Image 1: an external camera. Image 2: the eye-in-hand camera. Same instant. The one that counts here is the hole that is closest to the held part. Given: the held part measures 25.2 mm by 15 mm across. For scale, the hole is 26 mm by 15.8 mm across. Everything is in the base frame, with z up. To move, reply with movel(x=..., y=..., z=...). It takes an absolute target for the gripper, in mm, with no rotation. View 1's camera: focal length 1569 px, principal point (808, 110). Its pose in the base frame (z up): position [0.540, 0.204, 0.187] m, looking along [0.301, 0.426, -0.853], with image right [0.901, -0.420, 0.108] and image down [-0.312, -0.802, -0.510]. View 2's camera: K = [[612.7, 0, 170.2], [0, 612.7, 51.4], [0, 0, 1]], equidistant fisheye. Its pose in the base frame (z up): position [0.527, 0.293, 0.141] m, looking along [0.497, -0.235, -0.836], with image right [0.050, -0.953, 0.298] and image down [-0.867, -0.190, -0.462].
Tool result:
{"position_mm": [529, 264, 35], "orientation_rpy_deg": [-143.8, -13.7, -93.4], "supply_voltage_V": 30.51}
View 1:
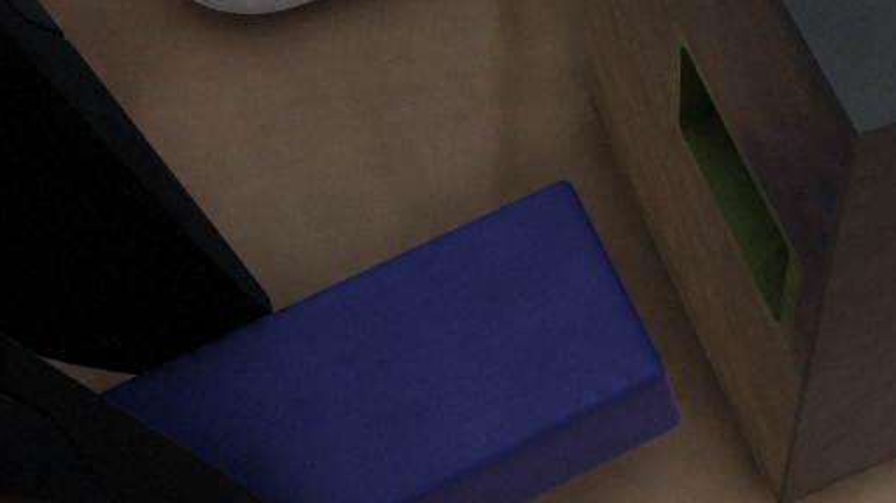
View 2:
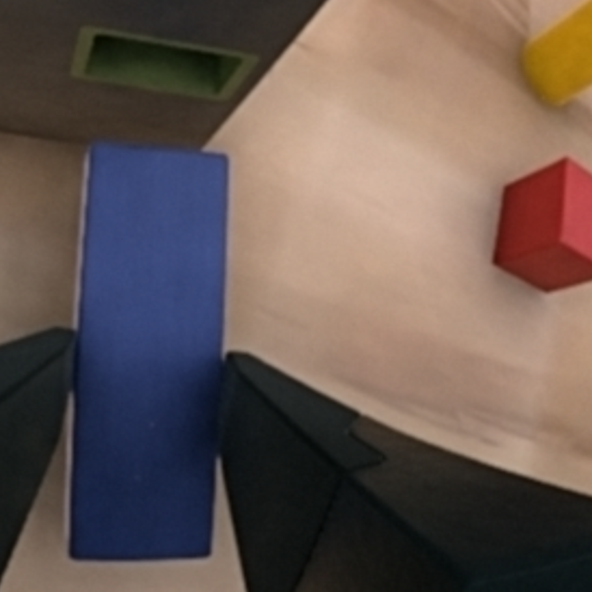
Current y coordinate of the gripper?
264 mm
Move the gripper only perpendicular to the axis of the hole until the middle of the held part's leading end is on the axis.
movel(x=529, y=267, z=47)
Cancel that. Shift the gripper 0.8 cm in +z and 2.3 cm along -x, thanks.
movel(x=506, y=264, z=43)
